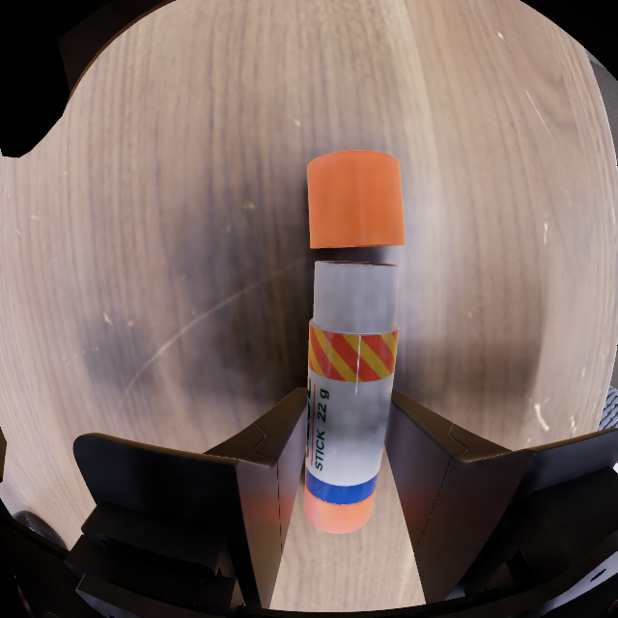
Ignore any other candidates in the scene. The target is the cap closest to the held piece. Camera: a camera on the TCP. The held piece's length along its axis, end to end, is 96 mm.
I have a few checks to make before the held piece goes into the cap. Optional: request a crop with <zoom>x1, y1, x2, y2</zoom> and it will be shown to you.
<zoom>150, 170, 480, 500</zoom>
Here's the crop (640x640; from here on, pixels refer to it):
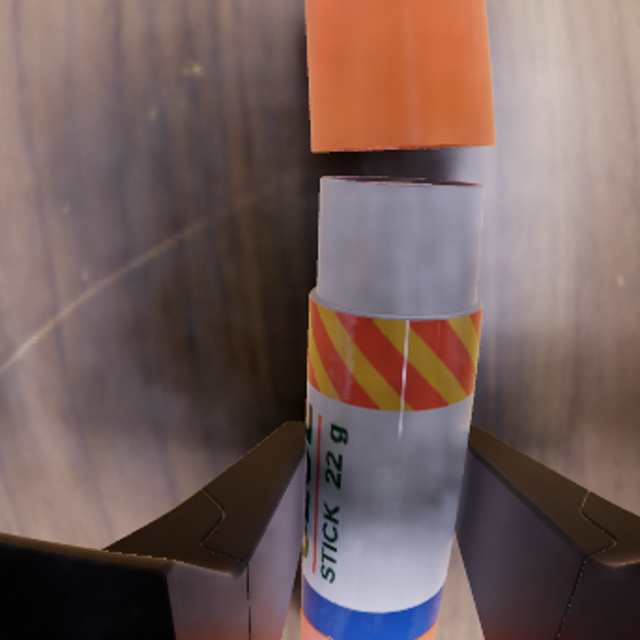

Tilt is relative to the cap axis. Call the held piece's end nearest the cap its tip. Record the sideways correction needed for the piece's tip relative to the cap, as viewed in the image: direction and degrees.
Left, 5°

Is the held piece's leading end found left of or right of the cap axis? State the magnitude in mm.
left, 0.4 mm

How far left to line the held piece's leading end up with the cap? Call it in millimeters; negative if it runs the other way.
-0.4
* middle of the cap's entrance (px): [403, 148]
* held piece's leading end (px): [402, 180]
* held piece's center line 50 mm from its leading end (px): [383, 478]
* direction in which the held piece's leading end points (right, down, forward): [0.03, -0.98, -0.19]
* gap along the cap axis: 4.8 mm
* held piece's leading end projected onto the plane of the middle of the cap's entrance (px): [400, 148]
